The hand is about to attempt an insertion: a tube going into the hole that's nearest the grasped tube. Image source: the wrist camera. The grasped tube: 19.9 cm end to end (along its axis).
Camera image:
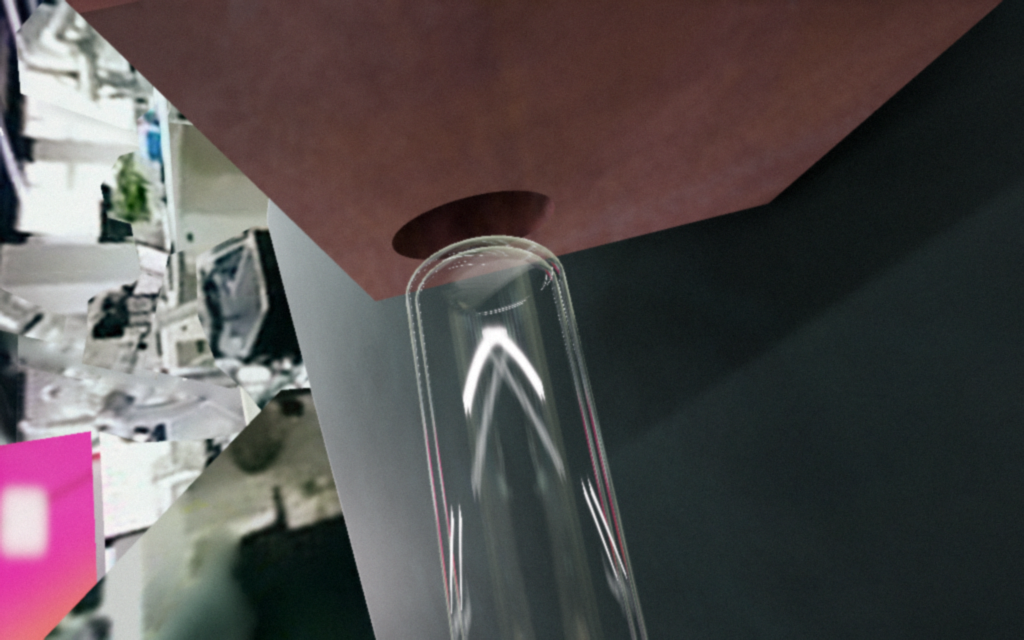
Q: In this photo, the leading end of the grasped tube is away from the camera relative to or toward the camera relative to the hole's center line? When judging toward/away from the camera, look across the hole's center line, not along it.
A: away
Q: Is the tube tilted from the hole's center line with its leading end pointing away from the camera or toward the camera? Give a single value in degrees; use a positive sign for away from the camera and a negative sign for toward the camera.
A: +4
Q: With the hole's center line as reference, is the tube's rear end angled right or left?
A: left
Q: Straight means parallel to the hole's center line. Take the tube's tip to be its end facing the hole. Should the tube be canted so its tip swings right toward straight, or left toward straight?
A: Left
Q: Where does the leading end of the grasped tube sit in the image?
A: (478, 246)
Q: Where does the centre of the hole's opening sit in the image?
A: (474, 228)
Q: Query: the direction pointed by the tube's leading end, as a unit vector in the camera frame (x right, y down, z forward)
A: [-0.18, -0.94, 0.28]
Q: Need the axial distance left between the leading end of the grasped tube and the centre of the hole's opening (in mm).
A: 1.6
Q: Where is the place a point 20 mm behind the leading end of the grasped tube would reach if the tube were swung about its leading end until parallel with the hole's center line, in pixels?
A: (517, 396)
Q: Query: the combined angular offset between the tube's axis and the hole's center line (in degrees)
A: 6
